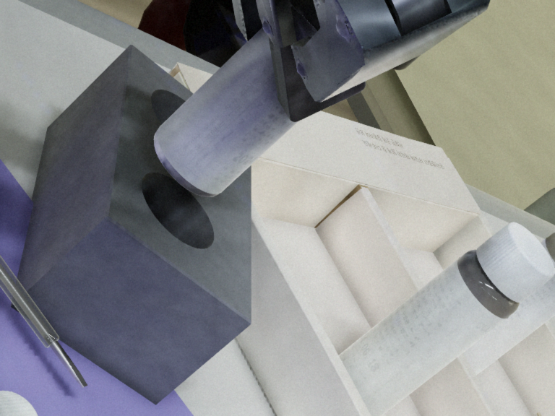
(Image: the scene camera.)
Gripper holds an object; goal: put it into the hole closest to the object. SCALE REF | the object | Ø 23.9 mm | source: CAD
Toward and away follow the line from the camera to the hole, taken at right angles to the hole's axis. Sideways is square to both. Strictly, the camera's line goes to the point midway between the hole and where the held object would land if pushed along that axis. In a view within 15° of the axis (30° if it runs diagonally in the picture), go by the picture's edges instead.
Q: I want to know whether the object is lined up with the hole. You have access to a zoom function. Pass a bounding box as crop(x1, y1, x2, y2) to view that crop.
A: crop(100, 50, 350, 300)
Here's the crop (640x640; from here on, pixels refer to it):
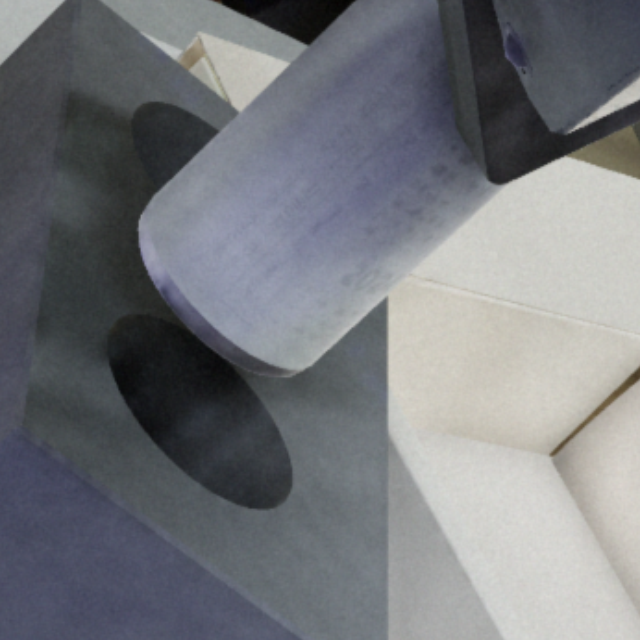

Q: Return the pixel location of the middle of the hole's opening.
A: (201, 410)

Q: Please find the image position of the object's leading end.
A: (216, 296)

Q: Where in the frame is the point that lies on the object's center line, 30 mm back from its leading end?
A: (412, 111)

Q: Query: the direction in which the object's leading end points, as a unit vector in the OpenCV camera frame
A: [-0.68, 0.61, 0.40]

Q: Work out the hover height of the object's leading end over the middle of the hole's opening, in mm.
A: 9.1 mm

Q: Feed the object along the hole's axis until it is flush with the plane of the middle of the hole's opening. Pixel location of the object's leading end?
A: (158, 350)

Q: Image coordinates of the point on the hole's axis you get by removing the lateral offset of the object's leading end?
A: (259, 356)

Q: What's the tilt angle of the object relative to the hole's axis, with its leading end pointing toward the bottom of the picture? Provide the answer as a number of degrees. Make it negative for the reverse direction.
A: 0

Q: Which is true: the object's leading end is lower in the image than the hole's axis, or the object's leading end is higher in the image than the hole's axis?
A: higher

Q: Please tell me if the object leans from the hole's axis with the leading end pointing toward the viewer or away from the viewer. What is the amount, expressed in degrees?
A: 0 degrees
